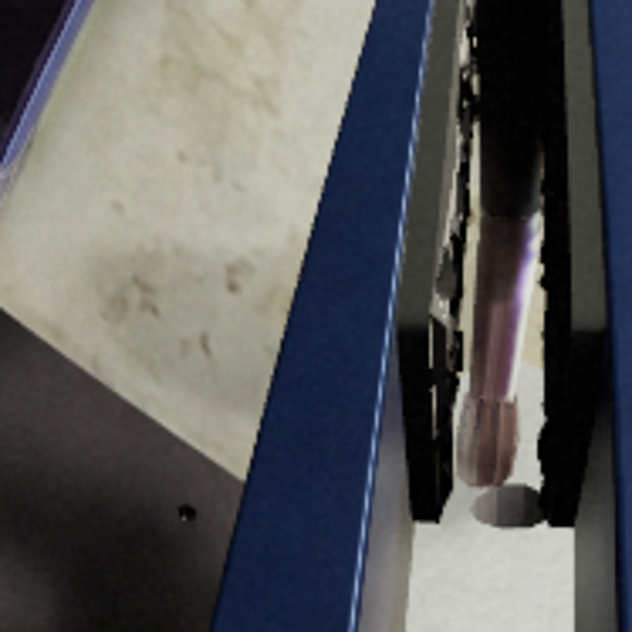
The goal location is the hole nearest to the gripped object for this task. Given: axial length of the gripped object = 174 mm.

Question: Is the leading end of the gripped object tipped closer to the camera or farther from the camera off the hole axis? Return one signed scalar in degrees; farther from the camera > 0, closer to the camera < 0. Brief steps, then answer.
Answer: Leading end at (483, 484)
50 mm back along its center line: (497, 161)
If it were straight, that would be at (489, 214)
The difference has a component of 59.6 px farther from the camera
At about 6.66 px/mm, that's 59.6 / 6.66 = 8.9 mm
Its rear end leans asin(8.9 / 50) = 10° that way, so its leading end points closer to the camera
So: -10

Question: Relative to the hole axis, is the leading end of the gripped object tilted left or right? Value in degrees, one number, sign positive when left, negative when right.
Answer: 1

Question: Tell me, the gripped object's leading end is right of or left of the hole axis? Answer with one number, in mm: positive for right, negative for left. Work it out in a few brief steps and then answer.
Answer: Leading end at (483, 484), hole at (513, 506)
Gap along the axis ≈ 4.8 mm
Pushed straight in, it lands at (483, 502)
Its miss has a component of 29.9 px left
Scale that way ≈ 7.32 px/mm
Offset = 29.9 / 7.32 = 4.1 mm
So: -4.1

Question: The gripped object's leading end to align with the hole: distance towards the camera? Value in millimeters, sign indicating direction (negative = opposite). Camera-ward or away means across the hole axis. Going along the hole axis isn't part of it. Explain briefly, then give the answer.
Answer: Leading end at (483, 484), hole at (513, 506)
Gap along the axis ≈ 4.8 mm
Pushed straight in, it lands at (483, 502)
Its miss has a component of 3.0 px farther from the camera
Scale that way ≈ 6.22 px/mm
Offset = 3.0 / 6.22 = 0.5 mm
So: 0.5
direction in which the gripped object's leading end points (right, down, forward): [-0.01, 0.85, 0.53]
